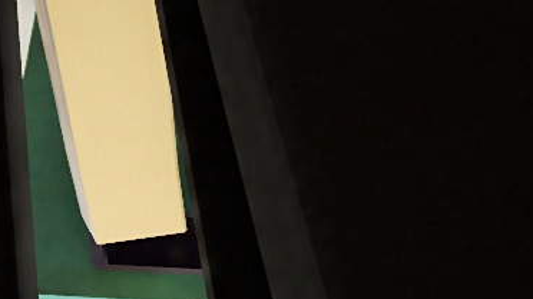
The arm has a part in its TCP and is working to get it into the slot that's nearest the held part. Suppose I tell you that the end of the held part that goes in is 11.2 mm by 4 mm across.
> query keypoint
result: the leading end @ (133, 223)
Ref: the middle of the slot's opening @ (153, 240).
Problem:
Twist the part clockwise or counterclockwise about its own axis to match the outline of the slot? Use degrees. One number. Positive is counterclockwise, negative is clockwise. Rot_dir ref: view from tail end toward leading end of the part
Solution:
-12
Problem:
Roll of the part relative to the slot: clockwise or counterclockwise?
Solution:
Counterclockwise
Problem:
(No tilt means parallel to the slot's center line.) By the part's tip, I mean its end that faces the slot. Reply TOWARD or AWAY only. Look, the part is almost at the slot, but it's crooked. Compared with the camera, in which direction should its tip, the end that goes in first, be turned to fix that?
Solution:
TOWARD
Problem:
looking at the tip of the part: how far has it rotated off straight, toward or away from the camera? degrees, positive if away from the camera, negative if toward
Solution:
+6°
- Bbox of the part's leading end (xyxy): [84, 201, 186, 245]
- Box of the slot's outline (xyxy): [96, 213, 216, 269]
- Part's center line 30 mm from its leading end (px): (105, 83)
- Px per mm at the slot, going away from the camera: 7.7
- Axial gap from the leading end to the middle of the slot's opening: 4.5 mm
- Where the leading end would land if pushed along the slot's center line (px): (137, 243)
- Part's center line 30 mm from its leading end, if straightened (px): (103, 56)
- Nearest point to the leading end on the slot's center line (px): (150, 220)
